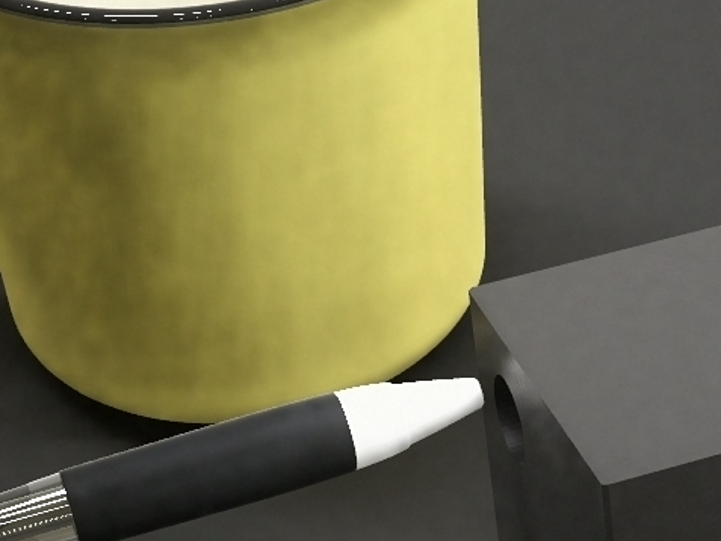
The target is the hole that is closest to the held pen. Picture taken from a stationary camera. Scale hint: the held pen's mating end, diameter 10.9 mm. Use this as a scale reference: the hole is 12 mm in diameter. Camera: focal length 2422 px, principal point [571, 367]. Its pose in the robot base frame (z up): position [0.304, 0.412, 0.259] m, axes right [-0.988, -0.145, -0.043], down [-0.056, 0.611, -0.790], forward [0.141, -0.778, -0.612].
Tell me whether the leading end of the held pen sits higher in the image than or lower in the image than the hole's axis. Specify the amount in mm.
4.4 mm higher

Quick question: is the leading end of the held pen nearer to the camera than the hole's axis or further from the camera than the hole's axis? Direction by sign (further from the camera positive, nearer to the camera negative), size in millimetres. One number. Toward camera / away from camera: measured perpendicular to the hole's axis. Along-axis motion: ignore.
+0.1

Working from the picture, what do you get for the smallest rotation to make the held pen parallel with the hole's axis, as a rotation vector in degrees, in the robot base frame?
[1, -1, -1]

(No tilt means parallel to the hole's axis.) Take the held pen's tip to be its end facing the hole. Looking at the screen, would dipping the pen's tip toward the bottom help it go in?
Yes

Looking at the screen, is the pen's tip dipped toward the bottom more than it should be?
No

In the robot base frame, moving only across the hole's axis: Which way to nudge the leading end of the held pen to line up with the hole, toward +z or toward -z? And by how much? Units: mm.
3.3 mm -z

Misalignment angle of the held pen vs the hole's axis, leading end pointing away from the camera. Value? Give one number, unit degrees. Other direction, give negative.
0

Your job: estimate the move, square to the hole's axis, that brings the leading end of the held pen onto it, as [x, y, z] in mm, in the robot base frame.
[-1.4, 2.6, -3.3]
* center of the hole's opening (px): [509, 419]
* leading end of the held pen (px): [479, 392]
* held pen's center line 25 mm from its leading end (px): [294, 445]
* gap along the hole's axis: 2.9 mm
